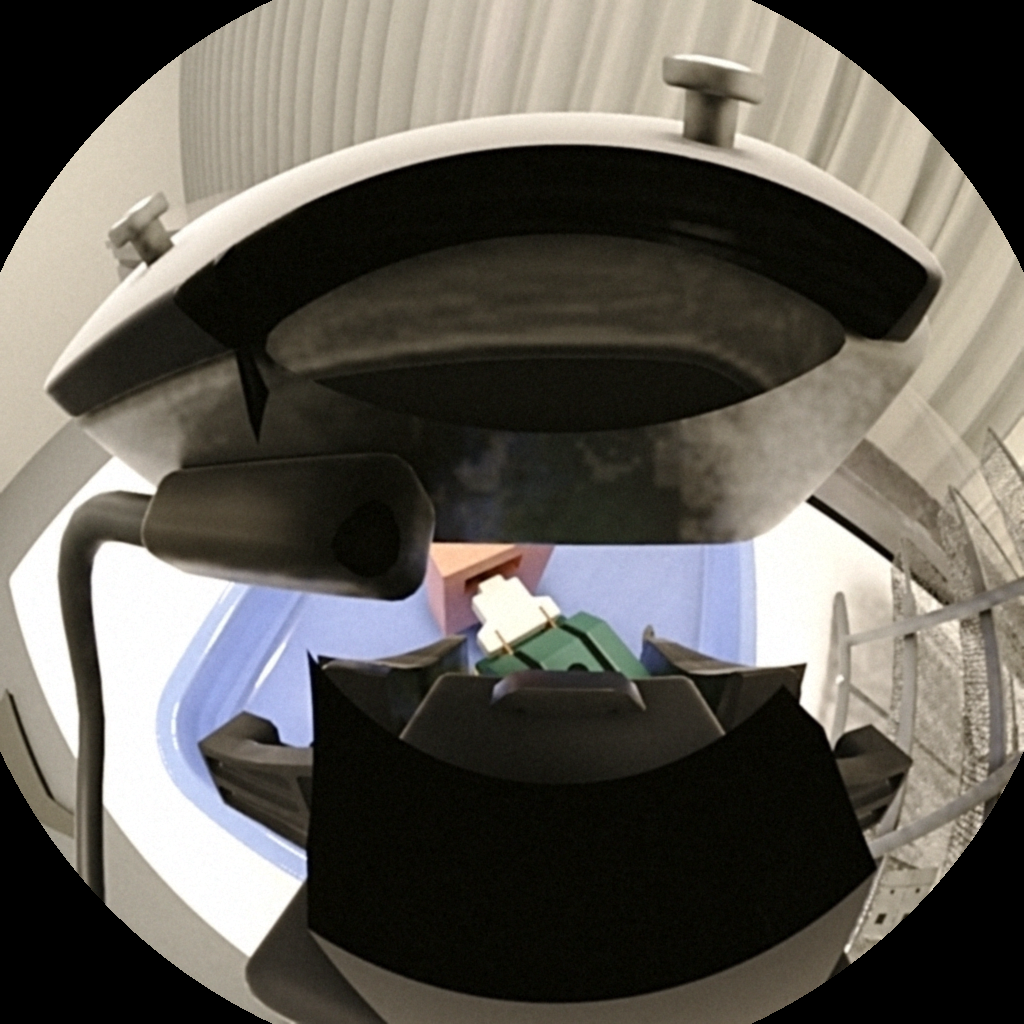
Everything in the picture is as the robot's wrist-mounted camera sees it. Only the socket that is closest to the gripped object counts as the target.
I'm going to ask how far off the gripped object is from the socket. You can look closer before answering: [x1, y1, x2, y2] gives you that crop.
[400, 530, 560, 690]
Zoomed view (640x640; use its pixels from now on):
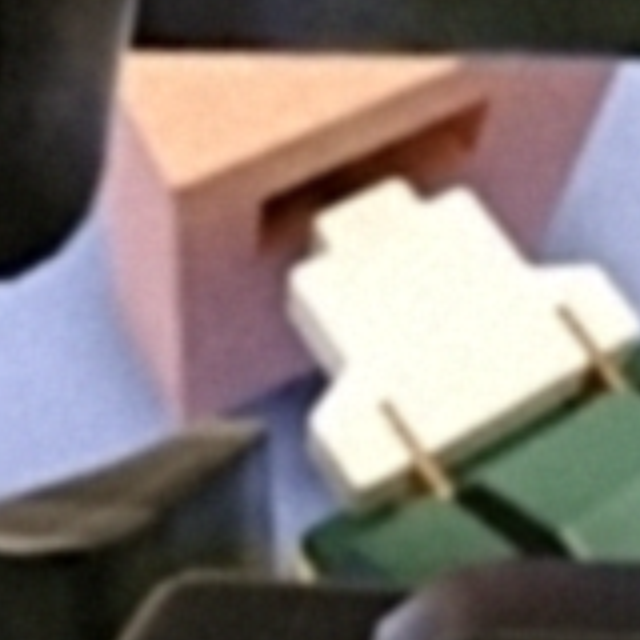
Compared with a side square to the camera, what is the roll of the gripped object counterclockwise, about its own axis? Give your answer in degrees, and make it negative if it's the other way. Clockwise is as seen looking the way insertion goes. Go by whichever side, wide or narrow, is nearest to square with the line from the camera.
-21
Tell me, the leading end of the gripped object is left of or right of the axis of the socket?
Left
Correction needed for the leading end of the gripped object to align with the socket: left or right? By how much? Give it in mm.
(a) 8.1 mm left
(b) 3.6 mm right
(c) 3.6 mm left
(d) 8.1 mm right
b
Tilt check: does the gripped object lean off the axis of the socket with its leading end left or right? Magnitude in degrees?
3° left
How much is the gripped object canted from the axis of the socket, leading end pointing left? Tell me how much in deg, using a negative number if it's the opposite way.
3
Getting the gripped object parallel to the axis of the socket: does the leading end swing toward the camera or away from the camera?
Toward
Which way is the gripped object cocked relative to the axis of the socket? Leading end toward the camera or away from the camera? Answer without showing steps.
Away
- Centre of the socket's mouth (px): [372, 178]
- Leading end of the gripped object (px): [353, 217]
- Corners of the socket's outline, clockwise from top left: [259, 199], [492, 93], [471, 159], [255, 260]
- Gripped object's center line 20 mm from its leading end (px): [466, 374]
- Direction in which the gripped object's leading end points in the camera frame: [-0.55, -0.66, 0.51]
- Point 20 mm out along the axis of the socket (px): [476, 343]
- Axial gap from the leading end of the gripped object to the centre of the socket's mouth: 2.5 mm
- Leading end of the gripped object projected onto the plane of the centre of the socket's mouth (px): [341, 197]
